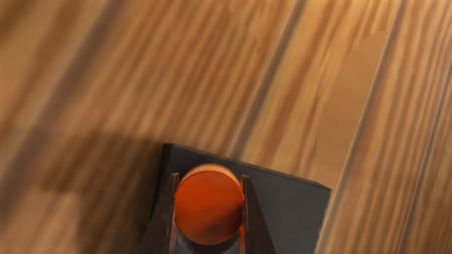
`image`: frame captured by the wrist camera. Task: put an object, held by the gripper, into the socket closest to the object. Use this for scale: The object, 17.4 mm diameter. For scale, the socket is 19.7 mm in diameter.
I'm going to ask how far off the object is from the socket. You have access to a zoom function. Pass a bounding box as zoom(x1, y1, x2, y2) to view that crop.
zoom(110, 24, 340, 254)
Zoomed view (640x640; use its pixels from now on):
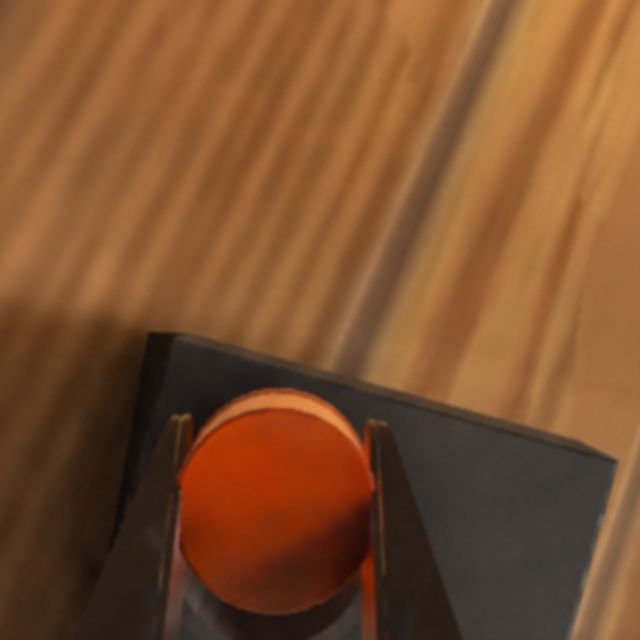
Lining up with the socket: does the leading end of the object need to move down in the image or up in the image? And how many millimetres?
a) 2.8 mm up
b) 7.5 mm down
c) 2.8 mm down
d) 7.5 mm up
b
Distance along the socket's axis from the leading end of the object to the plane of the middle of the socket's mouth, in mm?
Unclear from nearly end-on: probably 0 to 10 mm. A look from the side would help.
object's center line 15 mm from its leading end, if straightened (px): (274, 502)
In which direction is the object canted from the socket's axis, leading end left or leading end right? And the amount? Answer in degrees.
1° left
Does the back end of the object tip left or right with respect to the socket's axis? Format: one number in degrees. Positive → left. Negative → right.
-1
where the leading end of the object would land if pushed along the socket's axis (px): (278, 472)
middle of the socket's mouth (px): (270, 547)
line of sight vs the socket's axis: 10°
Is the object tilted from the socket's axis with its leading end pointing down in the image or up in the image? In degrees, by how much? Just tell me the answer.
1° down
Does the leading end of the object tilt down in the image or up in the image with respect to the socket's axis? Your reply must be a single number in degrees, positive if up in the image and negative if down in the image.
-1
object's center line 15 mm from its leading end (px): (276, 497)
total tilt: 2°
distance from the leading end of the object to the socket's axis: 7.6 mm
